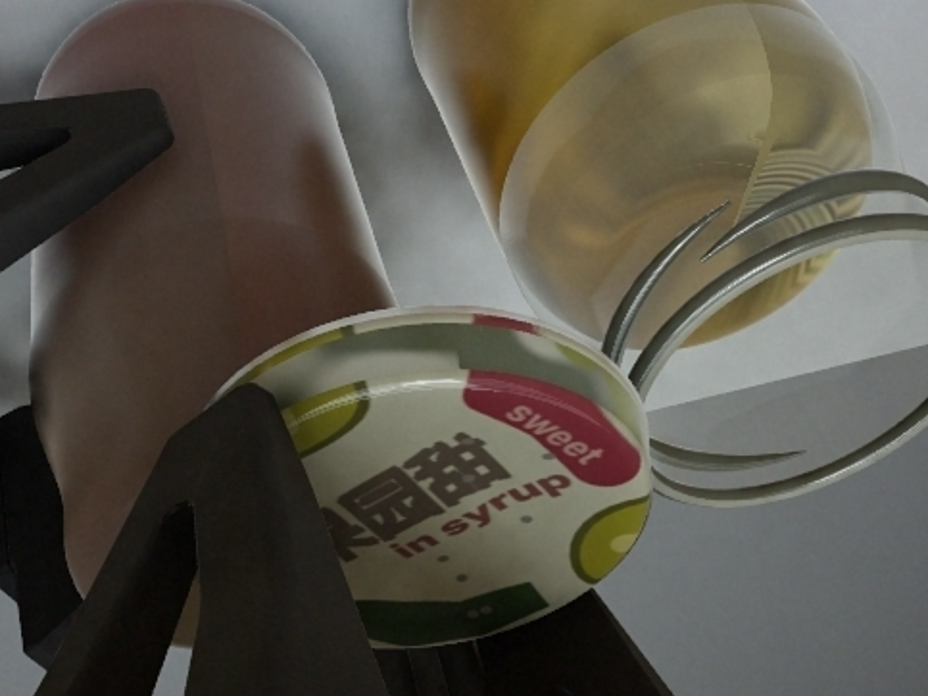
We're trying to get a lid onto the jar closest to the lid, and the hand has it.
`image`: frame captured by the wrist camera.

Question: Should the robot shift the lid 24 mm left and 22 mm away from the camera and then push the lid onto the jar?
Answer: No. Swing the lid's rear end 7° right, pivoting on its leading end. Then make that move, and push it straight on.

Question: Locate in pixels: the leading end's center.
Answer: (415, 472)

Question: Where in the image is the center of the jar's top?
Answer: (254, 564)

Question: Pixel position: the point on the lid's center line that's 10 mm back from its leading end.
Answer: (423, 537)

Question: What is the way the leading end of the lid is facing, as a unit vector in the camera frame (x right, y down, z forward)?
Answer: [-0.08, -0.76, 0.64]

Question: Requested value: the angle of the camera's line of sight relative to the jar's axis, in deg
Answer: 54°

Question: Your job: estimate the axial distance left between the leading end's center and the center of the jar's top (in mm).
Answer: 8 mm

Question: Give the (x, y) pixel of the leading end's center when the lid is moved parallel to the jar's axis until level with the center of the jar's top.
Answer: (402, 429)

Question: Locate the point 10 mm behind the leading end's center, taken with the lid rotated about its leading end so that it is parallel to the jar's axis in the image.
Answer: (433, 535)
